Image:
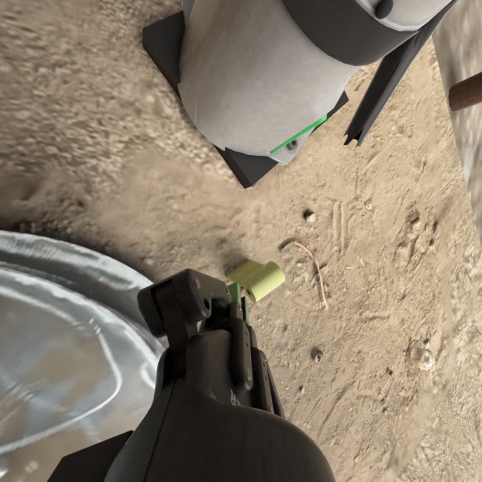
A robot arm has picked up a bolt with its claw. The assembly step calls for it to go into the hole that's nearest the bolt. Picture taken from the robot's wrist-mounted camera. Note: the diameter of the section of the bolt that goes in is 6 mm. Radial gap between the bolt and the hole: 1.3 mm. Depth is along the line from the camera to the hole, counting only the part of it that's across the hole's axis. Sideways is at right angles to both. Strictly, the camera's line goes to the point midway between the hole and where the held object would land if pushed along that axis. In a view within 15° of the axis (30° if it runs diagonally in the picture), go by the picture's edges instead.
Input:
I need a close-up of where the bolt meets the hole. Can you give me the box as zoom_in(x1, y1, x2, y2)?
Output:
zoom_in(190, 230, 290, 330)
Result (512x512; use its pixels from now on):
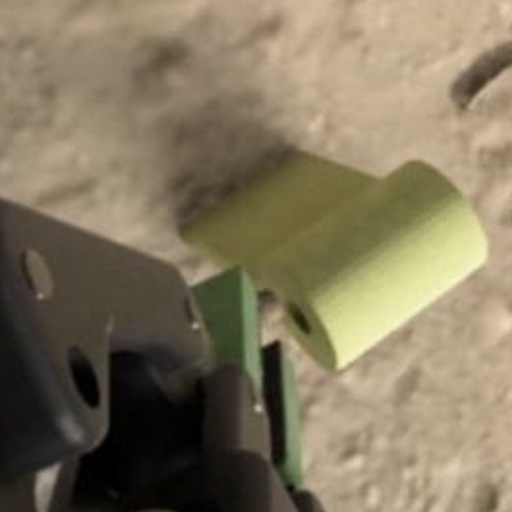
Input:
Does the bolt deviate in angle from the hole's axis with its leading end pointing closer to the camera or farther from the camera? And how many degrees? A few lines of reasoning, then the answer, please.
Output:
Leading end at (275, 300)
10 mm back along its center line: (230, 330)
If it were straight, that would be at (231, 331)
The difference has a component of 0.5 px farther from the camera
At about 1.16 px/mm, that's 0.5 / 1.16 = 0.4 mm
Its rear end leans asin(0.4 / 10) = 2° that way, so its leading end points closer to the camera
Answer: closer, 2°
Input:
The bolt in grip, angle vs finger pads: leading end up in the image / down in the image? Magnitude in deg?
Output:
Hard to tell from this view: somewhere between 24° up and 5° down. A closer look or another angle would help.
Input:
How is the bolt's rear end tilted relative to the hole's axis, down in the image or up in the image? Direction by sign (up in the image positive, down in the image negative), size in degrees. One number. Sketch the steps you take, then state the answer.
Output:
Leading end at (275, 300)
10 mm back along its center line: (230, 330)
If it were straight, that would be at (231, 331)
The difference has a component of 1.8 px up in the image
At about 5.62 px/mm, that's 1.8 / 5.62 = 0.3 mm
Its rear end leans asin(0.3 / 10) = 2° that way, so its leading end points down in the image
Answer: 2
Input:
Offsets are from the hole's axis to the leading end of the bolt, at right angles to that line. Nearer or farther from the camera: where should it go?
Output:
farther
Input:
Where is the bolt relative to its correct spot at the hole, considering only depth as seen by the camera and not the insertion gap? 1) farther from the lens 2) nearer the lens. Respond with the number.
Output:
2
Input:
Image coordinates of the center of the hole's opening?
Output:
(297, 315)
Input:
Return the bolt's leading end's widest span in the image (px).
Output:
33 px
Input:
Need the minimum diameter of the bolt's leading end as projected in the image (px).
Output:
7 px
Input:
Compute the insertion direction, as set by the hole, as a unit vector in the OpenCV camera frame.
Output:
[0.81, -0.48, 0.35]
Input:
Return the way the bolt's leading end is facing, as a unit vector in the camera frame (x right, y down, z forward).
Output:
[0.83, -0.47, 0.31]
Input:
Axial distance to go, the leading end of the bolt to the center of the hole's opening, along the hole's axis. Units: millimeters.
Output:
2.5 mm
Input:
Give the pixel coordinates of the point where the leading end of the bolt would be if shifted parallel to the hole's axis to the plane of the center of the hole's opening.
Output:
(286, 293)
